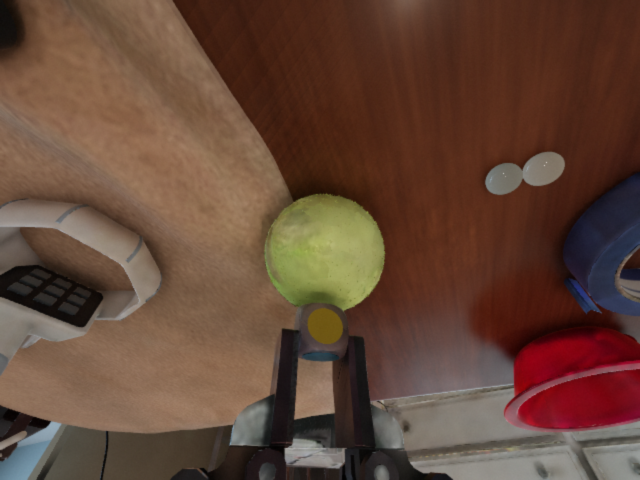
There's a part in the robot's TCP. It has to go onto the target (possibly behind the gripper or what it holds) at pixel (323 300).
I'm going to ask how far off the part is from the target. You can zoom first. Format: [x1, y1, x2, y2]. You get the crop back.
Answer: [280, 260, 390, 370]
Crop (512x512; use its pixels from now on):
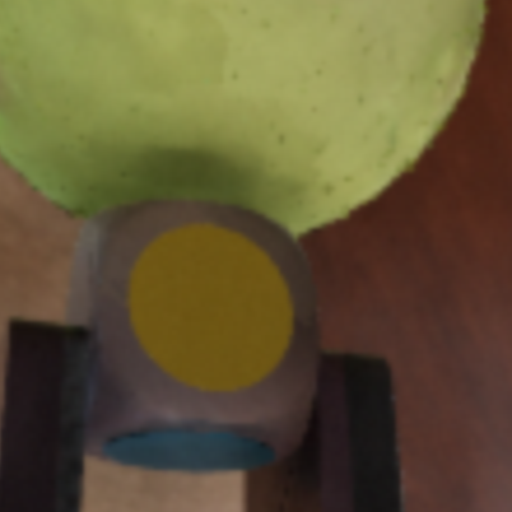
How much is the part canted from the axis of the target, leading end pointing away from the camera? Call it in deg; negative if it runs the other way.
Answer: -15
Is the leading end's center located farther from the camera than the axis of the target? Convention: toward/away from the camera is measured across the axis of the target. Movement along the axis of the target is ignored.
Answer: no
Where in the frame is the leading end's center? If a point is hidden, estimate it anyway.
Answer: (182, 234)
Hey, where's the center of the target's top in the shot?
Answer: (202, 189)
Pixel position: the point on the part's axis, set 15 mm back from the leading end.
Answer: (180, 397)
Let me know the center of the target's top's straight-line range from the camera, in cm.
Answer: 13.8 cm
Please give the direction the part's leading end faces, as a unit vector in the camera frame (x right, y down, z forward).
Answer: [0.02, -0.82, 0.57]
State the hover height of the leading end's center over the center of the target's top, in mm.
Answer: 7.5 mm
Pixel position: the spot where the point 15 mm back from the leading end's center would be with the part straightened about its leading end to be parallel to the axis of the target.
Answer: (179, 379)
